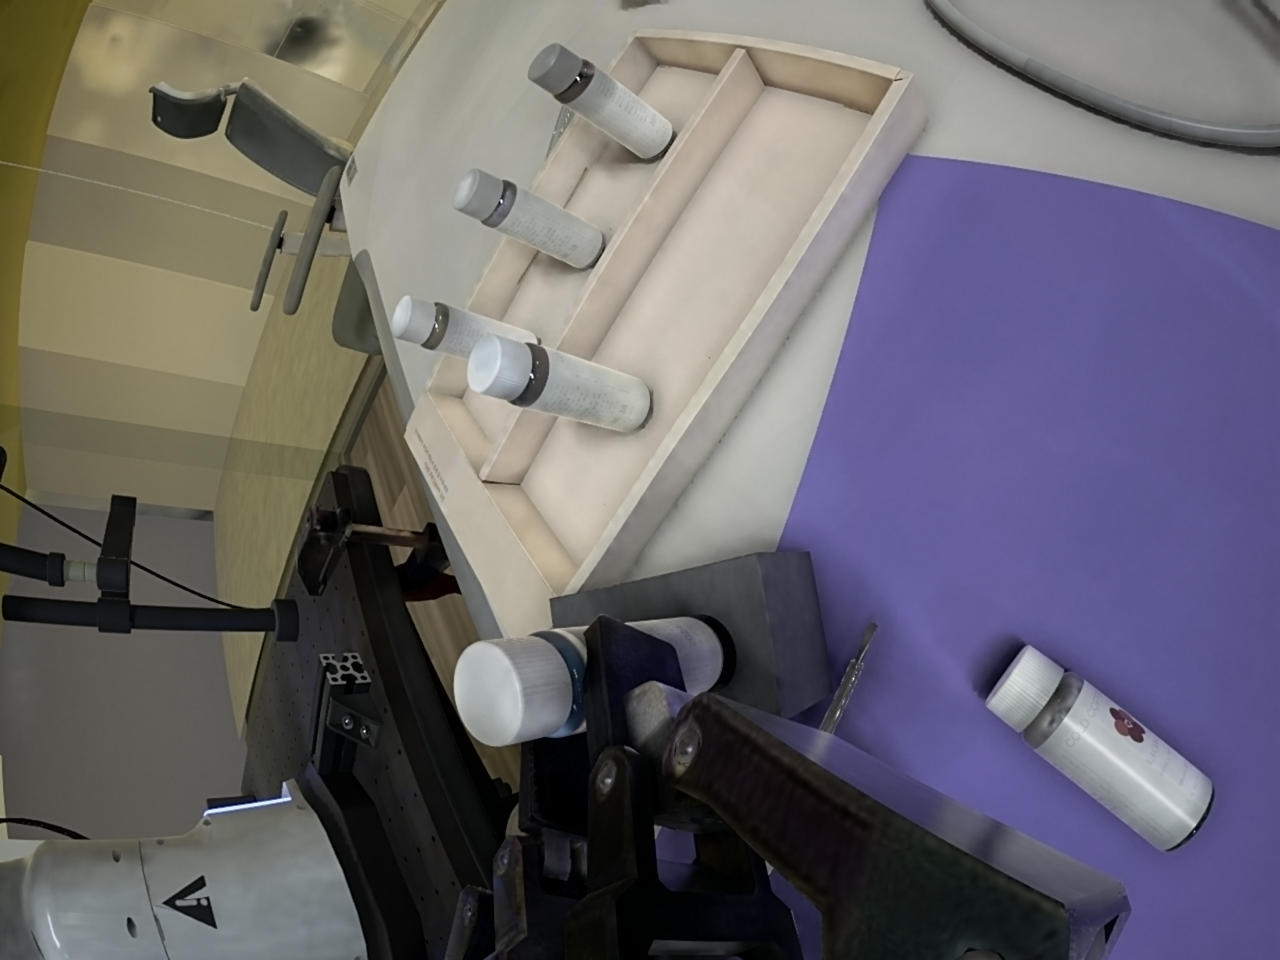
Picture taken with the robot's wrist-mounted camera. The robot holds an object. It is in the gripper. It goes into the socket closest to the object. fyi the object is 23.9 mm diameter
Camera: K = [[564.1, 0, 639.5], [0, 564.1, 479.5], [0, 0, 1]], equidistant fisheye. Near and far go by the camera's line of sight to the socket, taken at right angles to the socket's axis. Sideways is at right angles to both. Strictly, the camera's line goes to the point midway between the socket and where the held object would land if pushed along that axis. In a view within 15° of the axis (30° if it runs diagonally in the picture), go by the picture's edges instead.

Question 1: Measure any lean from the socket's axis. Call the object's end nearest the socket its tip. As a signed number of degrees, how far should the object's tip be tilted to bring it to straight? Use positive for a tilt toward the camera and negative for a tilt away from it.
+6°
